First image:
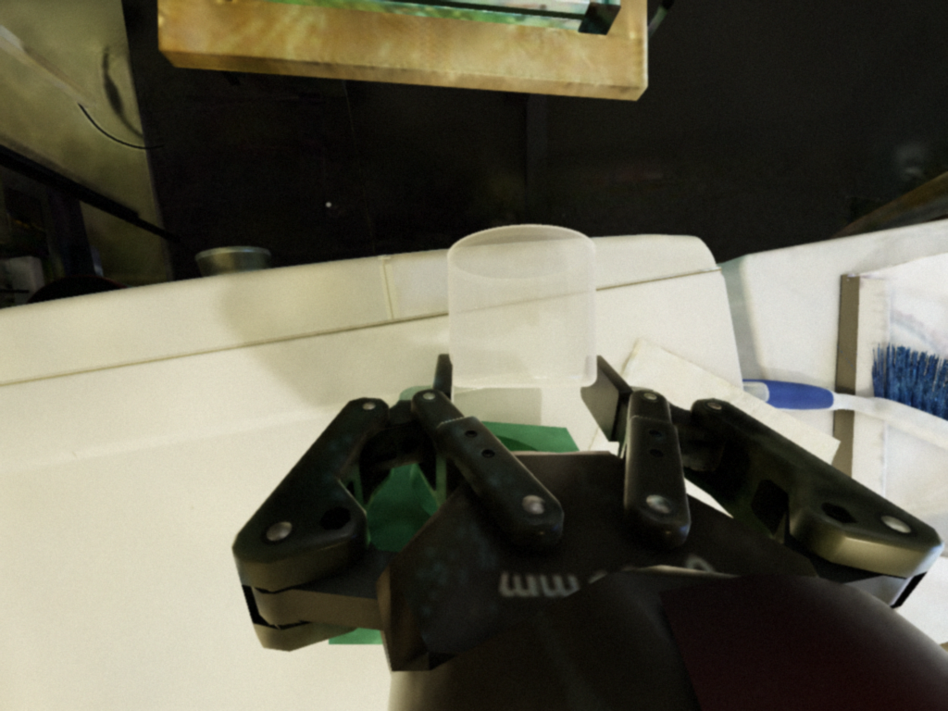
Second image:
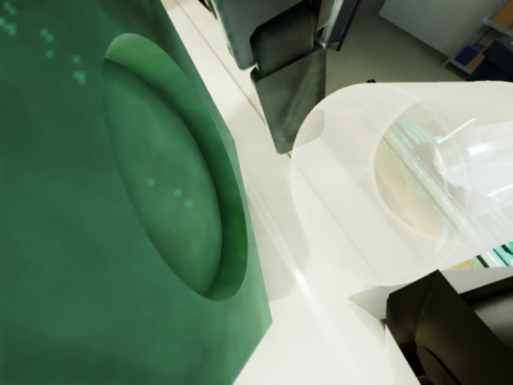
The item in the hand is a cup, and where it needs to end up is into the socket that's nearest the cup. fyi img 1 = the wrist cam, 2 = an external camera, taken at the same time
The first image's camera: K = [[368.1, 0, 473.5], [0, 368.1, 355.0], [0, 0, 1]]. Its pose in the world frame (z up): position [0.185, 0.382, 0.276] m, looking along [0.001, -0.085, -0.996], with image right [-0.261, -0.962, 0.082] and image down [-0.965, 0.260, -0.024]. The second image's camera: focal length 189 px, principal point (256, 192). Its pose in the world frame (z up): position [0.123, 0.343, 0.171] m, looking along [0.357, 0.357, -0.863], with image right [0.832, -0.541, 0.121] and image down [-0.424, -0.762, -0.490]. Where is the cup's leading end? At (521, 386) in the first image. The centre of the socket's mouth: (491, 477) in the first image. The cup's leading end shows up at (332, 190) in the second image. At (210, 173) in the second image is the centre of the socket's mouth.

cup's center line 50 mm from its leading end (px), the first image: (519, 274)
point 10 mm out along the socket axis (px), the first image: (495, 456)
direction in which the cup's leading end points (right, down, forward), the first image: [0.00, 0.99, -0.10]
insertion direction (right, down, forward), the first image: [-0.13, 0.94, 0.33]
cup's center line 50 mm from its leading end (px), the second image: (429, 170)
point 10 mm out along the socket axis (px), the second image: (241, 163)
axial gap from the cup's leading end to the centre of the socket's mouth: 35 mm
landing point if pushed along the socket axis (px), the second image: (233, 218)
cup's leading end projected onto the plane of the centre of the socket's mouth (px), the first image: (508, 455)
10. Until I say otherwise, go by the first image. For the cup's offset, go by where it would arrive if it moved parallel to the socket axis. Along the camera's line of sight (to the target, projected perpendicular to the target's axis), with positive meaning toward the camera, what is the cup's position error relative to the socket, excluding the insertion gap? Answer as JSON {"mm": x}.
{"mm": -18}
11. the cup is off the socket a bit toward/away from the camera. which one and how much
away, 18 mm
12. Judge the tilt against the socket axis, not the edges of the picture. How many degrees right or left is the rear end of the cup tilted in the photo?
11° left.
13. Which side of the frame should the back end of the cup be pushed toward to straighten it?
Right
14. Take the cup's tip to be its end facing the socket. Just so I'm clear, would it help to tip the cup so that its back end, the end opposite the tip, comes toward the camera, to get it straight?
Yes
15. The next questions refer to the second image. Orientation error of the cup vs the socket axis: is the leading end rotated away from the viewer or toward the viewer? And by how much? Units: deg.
toward, 25 deg
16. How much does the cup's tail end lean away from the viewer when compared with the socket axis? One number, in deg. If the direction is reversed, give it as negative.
+25
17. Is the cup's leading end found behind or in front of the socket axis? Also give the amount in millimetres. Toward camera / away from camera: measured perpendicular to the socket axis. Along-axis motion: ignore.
behind, 10 mm
